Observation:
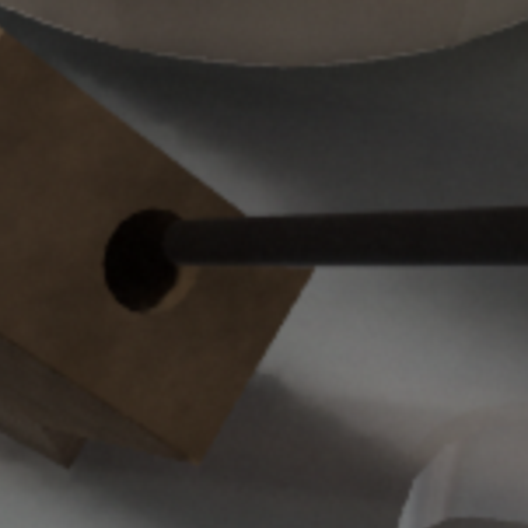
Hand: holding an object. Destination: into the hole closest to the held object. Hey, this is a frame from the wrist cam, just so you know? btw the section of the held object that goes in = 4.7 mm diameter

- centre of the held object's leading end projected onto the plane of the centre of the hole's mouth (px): (131, 235)
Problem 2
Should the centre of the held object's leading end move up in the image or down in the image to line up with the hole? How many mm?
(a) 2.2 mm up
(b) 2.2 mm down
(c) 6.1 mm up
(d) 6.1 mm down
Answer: b
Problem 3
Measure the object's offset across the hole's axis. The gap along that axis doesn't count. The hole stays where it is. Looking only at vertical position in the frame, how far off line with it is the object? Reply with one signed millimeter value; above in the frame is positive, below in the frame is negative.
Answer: +2.2 mm
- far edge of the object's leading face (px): (201, 246)
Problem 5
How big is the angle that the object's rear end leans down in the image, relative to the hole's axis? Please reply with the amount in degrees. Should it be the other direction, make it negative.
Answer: -5.4
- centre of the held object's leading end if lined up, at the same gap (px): (201, 269)
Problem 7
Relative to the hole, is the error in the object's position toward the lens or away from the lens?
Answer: Toward the lens
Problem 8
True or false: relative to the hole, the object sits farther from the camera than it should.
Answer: False
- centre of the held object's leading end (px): (180, 242)
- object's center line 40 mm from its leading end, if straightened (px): (455, 283)
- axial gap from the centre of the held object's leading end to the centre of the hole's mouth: 8.3 mm
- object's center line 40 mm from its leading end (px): (461, 238)
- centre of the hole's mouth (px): (152, 261)
